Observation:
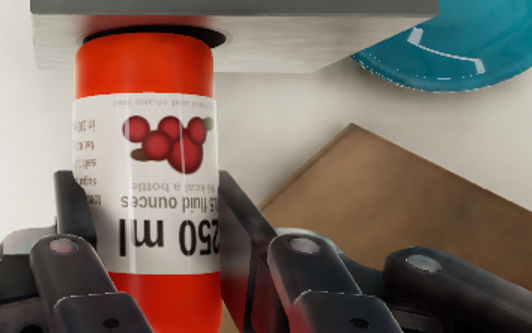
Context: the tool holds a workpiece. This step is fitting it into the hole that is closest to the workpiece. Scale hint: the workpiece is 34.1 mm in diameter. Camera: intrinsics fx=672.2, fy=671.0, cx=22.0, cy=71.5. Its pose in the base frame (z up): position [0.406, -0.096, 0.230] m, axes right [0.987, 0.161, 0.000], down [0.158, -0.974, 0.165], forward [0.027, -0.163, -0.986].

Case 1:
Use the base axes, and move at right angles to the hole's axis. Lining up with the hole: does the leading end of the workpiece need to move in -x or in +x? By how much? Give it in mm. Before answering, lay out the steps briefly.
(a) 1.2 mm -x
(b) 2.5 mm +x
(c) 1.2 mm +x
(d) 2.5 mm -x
Move right ≈ 2.6 mm, along [0.96, 0.20, 0.18]
Move away from the camera ≈ -0.1 mm, along [0.23, -0.30, -0.92]
x: 2.6 × 0.96 + -0.1 × 0.23 = 2.5 mm
Final answer: b
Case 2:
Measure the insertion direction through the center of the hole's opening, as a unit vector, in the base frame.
[-0.13, 0.93, -0.34]
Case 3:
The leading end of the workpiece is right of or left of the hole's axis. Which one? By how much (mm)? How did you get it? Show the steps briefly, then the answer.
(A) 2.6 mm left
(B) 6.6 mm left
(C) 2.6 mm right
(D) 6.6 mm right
Leading end at (142, 44), hole at (152, 42)
Gap along the axis ≈ 0.6 mm
Pushed straight in, it lands at (142, 42)
Its miss has a component of 10.8 px left
Scale that way ≈ 4.11 px/mm
Offset = 10.8 / 4.11 = 2.6 mm
Final answer: A
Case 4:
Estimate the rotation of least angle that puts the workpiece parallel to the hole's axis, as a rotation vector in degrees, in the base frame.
[0, 0, 0]
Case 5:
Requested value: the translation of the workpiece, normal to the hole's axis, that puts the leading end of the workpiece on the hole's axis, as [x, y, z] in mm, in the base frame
[2.5, 0.5, 0.5]
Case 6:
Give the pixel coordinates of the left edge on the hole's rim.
(82, 43)
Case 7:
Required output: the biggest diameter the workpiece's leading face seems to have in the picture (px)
130 px
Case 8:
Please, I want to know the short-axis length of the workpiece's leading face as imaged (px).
28 px
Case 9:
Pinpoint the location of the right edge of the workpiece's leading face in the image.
(208, 43)
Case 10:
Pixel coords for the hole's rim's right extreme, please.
(226, 40)
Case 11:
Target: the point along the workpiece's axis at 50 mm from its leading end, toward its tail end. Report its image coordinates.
(145, 252)
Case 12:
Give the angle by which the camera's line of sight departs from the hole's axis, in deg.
77°
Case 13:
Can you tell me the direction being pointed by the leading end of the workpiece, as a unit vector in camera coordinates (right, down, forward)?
[0.01, -0.98, 0.18]
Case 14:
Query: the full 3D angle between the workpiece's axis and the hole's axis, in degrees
0°
